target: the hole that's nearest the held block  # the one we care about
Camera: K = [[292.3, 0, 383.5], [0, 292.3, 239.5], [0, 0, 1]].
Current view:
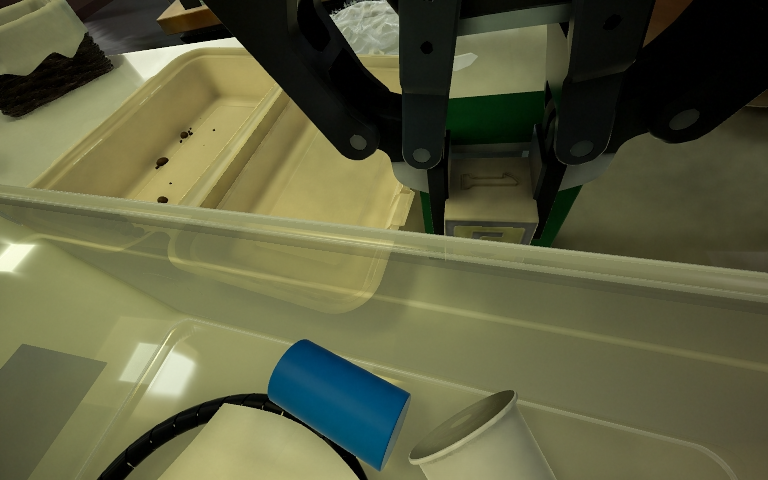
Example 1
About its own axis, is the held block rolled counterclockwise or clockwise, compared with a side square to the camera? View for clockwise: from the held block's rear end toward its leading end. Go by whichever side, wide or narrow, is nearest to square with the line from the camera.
clockwise

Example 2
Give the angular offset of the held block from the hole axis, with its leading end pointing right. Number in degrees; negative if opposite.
0

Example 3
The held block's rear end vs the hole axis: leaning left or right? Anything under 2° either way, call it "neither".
neither

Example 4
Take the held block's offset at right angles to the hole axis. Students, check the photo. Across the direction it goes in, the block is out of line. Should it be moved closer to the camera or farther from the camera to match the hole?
Farther

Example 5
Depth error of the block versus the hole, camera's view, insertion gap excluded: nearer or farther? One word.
nearer

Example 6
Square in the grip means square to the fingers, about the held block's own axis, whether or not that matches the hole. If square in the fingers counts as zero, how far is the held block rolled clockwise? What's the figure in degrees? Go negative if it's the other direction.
+1
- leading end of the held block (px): [484, 184]
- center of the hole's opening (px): [485, 182]
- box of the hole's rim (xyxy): [446, 150, 535, 206]
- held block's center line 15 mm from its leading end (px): [485, 212]
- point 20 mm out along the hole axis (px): [486, 219]
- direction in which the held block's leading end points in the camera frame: [0.18, -0.83, 0.53]
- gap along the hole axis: 3 mm
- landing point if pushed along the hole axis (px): [484, 179]
